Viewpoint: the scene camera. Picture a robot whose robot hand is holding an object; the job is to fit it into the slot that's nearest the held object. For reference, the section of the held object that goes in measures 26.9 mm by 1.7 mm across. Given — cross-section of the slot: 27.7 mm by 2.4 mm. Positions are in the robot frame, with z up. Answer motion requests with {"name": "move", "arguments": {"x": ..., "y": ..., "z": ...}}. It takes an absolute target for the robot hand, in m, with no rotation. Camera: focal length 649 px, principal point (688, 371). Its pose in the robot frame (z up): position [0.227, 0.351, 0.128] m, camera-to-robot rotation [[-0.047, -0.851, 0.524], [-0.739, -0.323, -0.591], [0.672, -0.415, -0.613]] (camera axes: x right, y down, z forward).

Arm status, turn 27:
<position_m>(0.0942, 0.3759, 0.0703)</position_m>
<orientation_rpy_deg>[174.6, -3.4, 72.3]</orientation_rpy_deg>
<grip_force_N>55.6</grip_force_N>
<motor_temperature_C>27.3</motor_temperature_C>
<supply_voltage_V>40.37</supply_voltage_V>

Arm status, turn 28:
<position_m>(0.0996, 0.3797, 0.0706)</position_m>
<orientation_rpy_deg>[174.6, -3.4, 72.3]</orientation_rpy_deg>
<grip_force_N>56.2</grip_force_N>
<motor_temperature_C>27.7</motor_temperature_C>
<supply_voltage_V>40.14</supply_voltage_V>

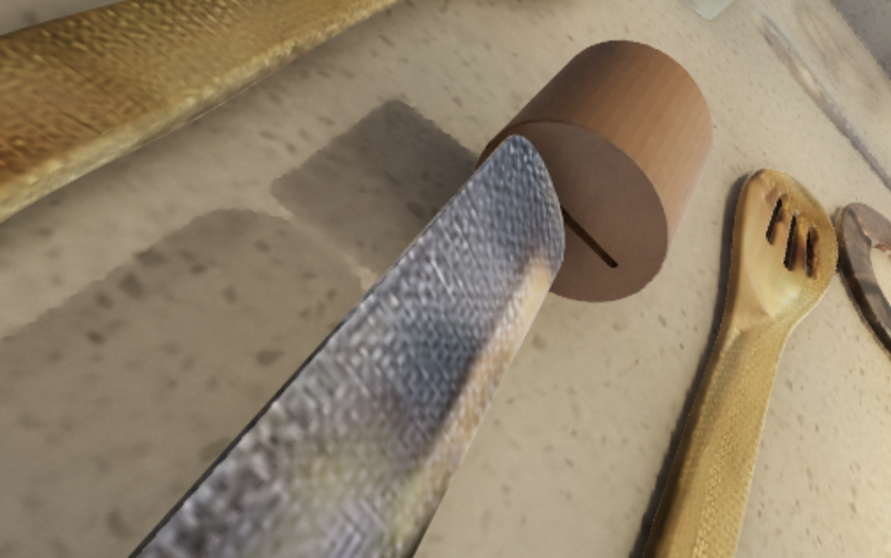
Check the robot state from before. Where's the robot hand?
(0.0996, 0.3797, 0.0706)
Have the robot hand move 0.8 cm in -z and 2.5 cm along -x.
{"name": "move", "arguments": {"x": 0.0746, "y": 0.3797, "z": 0.0626}}
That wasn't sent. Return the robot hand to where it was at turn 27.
{"name": "move", "arguments": {"x": 0.0942, "y": 0.3759, "z": 0.0703}}
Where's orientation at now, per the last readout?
[174.6, -3.4, 72.3]
